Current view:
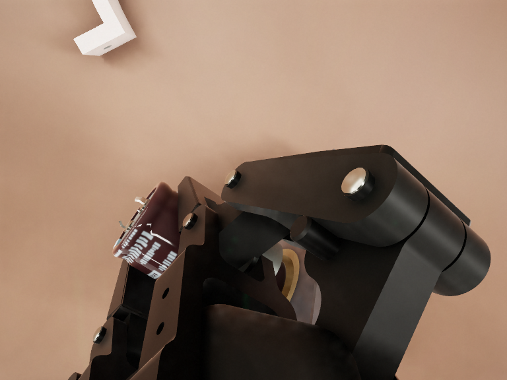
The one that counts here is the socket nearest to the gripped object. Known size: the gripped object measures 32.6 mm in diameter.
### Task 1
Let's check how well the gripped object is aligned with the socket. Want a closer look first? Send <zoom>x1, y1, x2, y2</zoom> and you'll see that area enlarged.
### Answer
<zoom>50, 80, 350, 380</zoom>
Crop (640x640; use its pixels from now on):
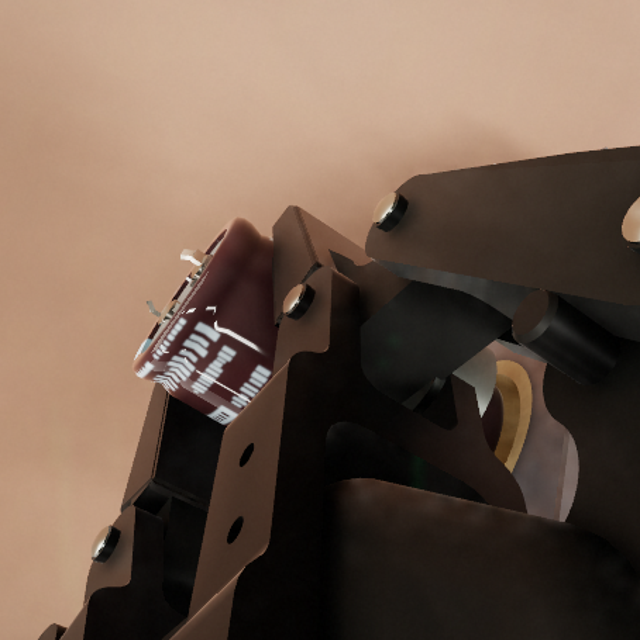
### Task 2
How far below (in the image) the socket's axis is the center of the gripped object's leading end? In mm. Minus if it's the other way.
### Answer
0
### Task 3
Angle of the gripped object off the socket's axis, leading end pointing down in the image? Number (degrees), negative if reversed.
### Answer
-1
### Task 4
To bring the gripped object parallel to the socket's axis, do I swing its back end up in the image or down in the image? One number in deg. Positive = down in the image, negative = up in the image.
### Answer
-1
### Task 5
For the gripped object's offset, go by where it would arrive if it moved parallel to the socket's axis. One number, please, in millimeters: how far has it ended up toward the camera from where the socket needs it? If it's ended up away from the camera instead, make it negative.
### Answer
+3 mm
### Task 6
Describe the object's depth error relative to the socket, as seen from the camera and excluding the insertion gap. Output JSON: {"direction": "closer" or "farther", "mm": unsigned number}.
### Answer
{"direction": "closer", "mm": 3}
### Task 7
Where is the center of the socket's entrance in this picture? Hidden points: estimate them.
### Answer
[455, 457]
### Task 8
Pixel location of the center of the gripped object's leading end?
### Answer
[453, 455]
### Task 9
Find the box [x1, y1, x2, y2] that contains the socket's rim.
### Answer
[396, 374, 520, 549]
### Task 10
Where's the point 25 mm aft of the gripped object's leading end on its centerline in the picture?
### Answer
[349, 391]
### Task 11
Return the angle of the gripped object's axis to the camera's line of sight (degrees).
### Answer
64
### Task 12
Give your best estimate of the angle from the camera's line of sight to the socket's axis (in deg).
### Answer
64
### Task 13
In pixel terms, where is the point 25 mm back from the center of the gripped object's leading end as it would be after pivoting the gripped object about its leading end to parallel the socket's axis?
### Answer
[350, 389]
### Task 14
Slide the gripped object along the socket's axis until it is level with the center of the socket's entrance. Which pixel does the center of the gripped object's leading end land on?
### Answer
[461, 461]
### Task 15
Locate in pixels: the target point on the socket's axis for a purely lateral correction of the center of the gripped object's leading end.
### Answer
[446, 451]
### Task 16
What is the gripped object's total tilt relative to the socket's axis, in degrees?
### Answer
1
